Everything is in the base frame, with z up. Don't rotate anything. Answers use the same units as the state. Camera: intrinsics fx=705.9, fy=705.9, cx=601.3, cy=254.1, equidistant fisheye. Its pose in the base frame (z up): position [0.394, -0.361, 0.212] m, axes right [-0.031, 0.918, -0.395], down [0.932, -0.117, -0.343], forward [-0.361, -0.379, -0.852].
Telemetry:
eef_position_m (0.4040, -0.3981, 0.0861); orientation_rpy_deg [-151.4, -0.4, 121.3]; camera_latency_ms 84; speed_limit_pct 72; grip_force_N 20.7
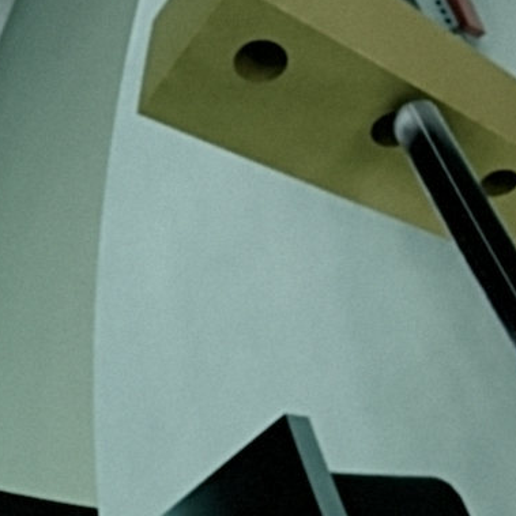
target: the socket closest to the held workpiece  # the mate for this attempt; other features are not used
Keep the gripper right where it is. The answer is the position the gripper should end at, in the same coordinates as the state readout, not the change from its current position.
(0.4040, -0.3981, 0.0861)
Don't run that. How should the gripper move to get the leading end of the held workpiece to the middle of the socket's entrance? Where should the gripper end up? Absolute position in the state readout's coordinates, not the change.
(0.4037, -0.4069, 0.0815)
